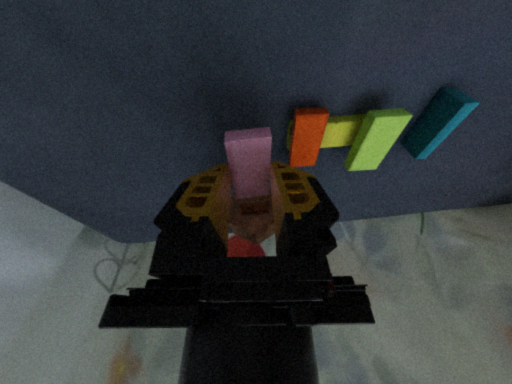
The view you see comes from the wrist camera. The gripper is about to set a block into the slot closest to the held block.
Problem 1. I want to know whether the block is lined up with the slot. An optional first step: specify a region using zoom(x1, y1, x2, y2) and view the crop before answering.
zoom(180, 120, 300, 240)
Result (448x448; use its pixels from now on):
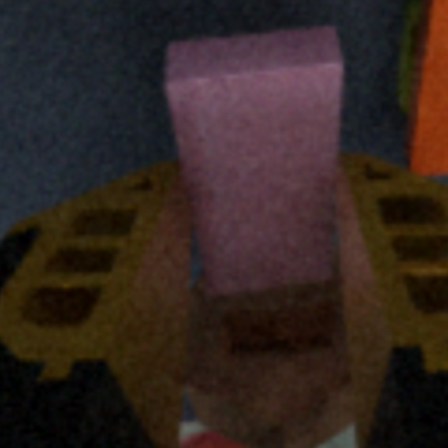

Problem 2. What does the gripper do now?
Roll the block 5° clockwise, as seen from its tail end. Then slide it straight in.

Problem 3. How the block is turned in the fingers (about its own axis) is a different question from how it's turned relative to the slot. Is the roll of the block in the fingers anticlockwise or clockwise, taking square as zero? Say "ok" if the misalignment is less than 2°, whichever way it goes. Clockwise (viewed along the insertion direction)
Anticlockwise
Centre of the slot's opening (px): (277, 329)
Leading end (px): (269, 270)
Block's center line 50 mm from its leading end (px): (258, 109)
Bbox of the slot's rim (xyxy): [219, 303, 337, 355]
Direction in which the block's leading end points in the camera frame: [0.03, 0.61, 0.79]
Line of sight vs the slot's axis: 32°
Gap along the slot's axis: 27 mm
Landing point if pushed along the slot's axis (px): (276, 327)
